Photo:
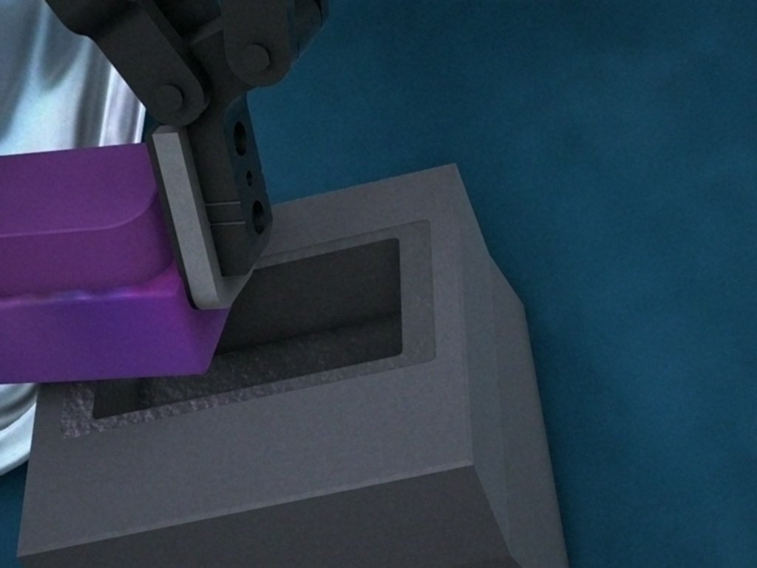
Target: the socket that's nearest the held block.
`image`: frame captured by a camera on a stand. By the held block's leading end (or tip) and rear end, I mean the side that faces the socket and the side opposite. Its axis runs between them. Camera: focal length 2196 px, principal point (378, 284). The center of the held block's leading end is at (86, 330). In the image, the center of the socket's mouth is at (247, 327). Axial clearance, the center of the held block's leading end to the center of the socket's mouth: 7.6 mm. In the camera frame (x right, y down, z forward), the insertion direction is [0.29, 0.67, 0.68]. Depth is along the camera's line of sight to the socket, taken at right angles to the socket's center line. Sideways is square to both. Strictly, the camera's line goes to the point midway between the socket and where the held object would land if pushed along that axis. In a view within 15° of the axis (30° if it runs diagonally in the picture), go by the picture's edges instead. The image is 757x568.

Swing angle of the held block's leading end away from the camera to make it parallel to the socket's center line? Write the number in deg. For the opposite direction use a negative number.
4

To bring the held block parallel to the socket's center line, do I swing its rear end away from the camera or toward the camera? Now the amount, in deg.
toward, 4°

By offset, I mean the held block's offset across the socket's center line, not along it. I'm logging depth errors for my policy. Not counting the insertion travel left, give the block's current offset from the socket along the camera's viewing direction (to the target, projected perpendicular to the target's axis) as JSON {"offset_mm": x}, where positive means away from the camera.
{"offset_mm": 13.4}

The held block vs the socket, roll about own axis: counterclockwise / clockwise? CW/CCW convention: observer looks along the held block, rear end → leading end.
clockwise

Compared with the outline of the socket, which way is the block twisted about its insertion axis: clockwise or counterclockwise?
It's twisted clockwise.

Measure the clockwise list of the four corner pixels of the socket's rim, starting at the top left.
(104, 302), (399, 236), (402, 354), (91, 421)

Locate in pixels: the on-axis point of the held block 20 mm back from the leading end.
(51, 255)

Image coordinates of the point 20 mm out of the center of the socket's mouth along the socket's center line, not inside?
(213, 258)

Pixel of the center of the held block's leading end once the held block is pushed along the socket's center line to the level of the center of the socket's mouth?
(100, 354)

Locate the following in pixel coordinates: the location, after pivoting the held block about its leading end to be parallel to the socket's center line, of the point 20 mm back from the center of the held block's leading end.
(47, 262)
